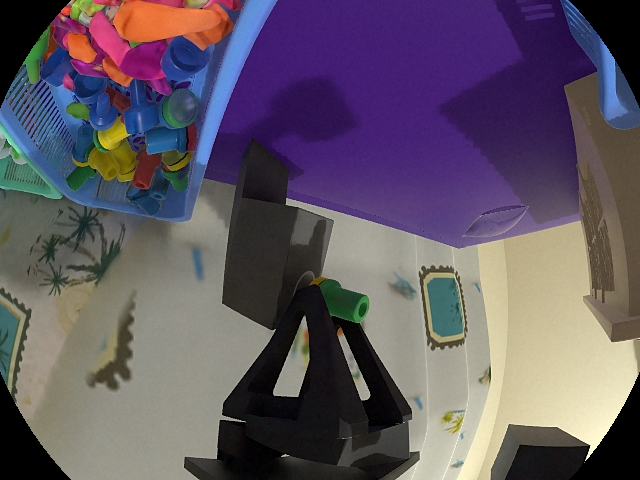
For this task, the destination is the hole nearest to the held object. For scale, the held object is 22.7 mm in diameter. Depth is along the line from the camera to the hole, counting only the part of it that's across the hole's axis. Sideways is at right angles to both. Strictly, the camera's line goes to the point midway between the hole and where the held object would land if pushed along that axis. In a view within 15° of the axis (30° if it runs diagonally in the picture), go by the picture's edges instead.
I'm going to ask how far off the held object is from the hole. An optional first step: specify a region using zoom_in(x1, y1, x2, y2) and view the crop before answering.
zoom_in(250, 260, 370, 380)
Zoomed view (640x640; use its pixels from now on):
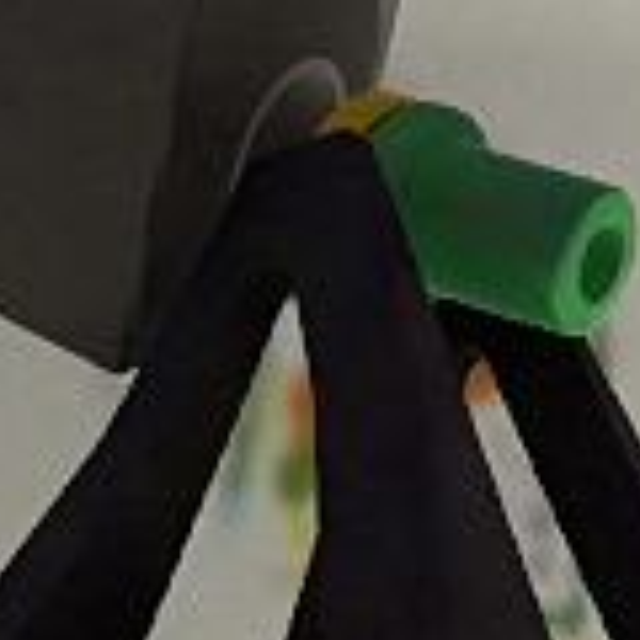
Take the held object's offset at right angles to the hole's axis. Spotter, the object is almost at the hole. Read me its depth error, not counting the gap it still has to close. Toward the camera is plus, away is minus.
+6.0 mm
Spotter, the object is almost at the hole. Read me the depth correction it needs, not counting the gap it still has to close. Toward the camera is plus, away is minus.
-6.0 mm
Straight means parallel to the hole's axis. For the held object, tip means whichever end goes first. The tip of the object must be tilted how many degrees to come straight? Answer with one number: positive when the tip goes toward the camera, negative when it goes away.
+16°
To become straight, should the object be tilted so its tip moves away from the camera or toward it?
It should be tilted so its tip moves toward the camera.
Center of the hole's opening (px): (290, 164)
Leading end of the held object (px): (359, 188)
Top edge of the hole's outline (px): (323, 72)
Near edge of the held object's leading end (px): (296, 166)
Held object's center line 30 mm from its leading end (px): (590, 260)
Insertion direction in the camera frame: [-0.88, -0.22, 0.43]
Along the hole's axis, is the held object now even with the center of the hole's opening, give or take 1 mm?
No
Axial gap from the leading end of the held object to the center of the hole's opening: 11.8 mm
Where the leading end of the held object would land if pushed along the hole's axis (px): (269, 155)
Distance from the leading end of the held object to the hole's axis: 6.0 mm
